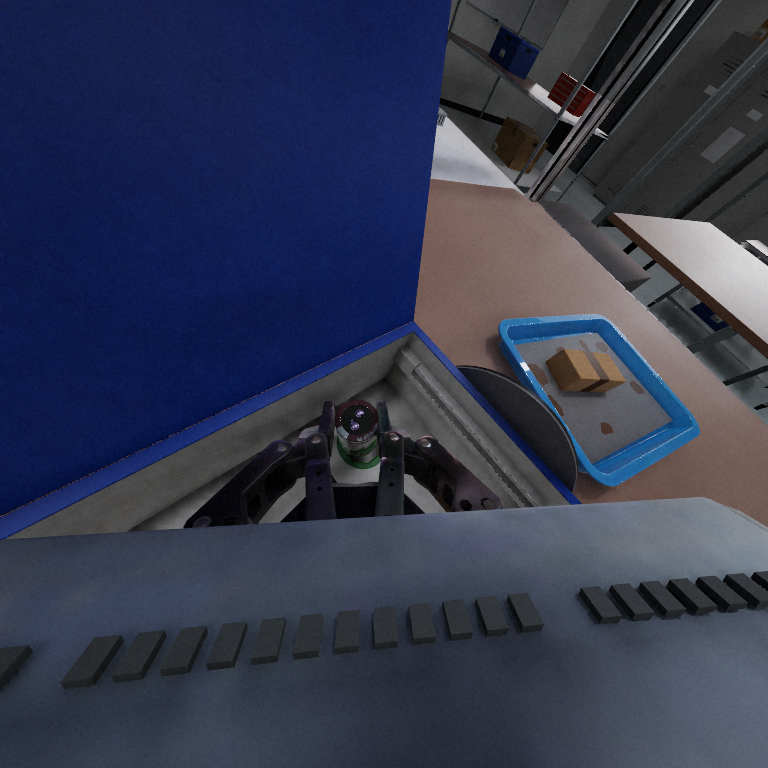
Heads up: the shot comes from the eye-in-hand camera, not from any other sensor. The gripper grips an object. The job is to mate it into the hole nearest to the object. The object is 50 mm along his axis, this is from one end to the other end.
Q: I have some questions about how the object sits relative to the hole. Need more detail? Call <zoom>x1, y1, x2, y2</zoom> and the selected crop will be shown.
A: <zoom>320, 380, 420, 480</zoom>
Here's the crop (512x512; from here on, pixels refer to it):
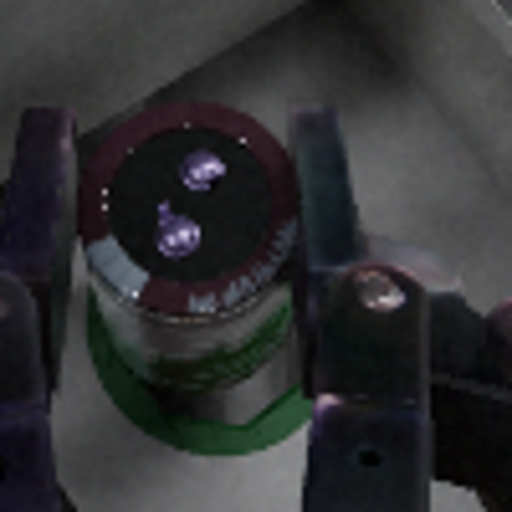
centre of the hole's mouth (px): (216, 322)
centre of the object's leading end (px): (198, 302)
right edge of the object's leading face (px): (291, 305)
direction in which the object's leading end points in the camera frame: [-0.06, 0.47, 0.88]
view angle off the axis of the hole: 23.1°
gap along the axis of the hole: 0.0062 m
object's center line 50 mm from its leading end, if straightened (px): (289, 180)
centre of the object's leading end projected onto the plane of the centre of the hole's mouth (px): (189, 314)

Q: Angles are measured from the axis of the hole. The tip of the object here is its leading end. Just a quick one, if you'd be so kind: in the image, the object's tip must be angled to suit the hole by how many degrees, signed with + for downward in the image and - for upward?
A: +3.1°

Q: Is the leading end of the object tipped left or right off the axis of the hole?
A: right

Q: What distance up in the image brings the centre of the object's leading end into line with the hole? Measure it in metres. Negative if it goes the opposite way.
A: -0.0009

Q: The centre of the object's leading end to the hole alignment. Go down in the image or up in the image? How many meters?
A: down, 0.0009 m

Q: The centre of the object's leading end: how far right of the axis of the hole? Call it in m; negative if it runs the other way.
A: -0.0046
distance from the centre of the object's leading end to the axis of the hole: 0.0047 m
